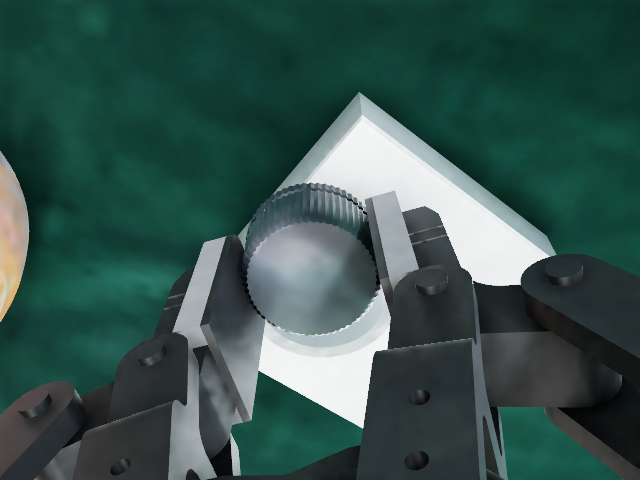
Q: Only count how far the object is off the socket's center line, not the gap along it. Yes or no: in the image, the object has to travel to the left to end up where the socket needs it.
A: No

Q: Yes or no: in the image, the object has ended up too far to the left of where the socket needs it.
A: Yes

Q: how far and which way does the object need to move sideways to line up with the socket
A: 2.4 mm right

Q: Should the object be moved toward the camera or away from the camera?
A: away from the camera

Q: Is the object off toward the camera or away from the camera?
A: toward the camera

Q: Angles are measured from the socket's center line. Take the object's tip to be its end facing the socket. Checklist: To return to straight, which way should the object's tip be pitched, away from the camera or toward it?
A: The tip should be pitched 7° toward the camera.
